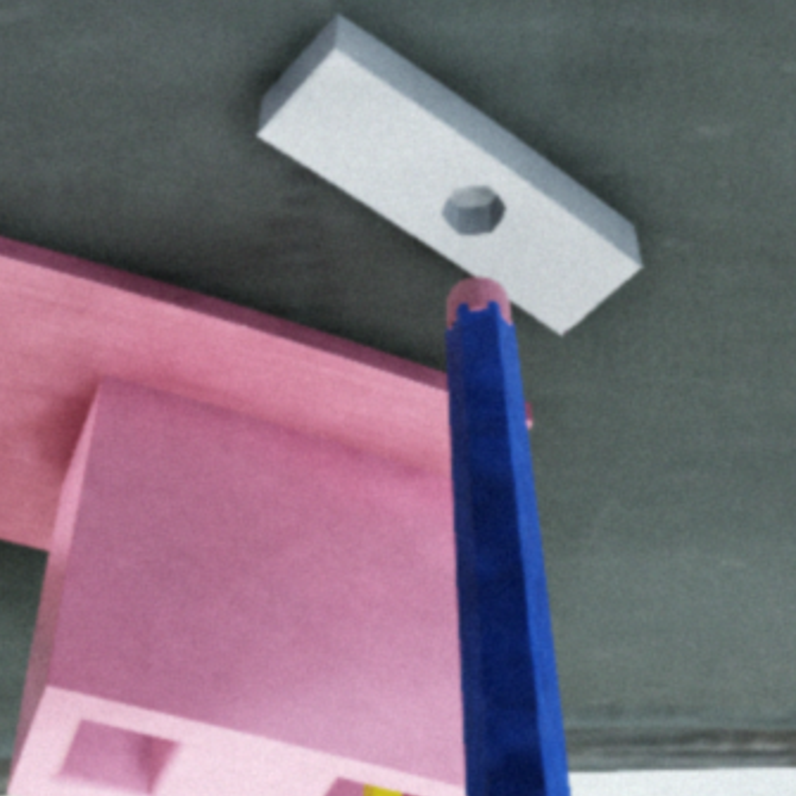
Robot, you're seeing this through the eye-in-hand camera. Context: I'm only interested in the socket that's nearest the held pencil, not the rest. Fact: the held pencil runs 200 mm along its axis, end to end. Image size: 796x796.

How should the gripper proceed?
Tilt the held pencil's tail end 10° away from the camera, pivoting on its leading end. Shift the held pencil 3 mm away from the camera. Then guide it straight in.
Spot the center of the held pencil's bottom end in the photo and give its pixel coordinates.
[477, 301]
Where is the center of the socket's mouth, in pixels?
[473, 210]
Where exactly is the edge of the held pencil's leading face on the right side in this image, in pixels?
[508, 299]
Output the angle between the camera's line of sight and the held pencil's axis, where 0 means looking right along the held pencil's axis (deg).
26°
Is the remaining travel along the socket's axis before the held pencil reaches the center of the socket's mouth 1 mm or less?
No
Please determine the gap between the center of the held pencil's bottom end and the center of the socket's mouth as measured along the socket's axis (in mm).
34 mm
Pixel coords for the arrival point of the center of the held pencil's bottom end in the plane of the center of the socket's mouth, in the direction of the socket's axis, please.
[470, 199]
